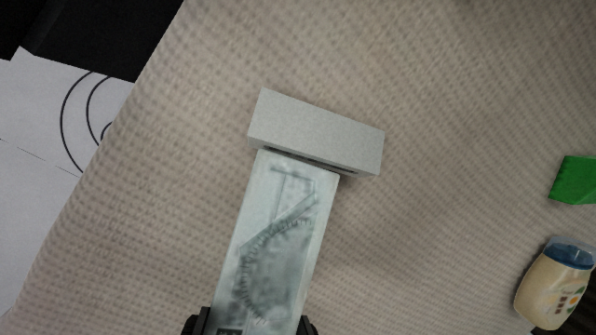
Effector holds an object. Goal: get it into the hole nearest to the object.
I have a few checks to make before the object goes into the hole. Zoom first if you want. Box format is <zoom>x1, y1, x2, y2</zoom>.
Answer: <zoom>170, 75, 430, 335</zoom>
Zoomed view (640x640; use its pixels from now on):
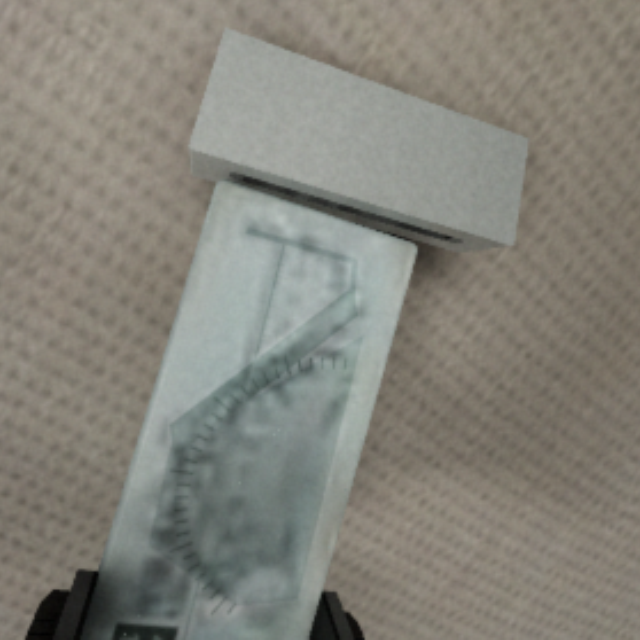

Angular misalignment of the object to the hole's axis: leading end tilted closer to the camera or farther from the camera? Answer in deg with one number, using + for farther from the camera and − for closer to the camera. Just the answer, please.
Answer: -7

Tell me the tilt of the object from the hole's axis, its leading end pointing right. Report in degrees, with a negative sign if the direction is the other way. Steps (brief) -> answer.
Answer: Leading end at [323, 212]
50 mm back along its center line: [283, 347]
If it were straight, that would be at [291, 351]
The difference has a component of 9.7 px left
At about 2.87 px/mm, that's 9.7 / 2.87 = 3.4 mm
Its back end leans asin(3.4 / 50) = 4° that way, so its leading end points right
Answer: 4

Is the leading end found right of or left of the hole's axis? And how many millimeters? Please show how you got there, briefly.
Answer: Leading end at [323, 212], hole at [351, 210]
Gap along the axis ≈ 2.5 mm
Pushed straight in, it lands at [325, 206]
Its miss has a component of 26.6 px left
Scale that way ≈ 2.77 px/mm
Offset = 26.6 / 2.77 = 9.6 mm
Answer: left, 9.6 mm
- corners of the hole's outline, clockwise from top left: [244, 175], [454, 238], [443, 240], [242, 181]
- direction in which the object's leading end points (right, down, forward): [0.29, -0.95, 0.08]
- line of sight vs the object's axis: 83°
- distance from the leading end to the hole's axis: 10.0 mm
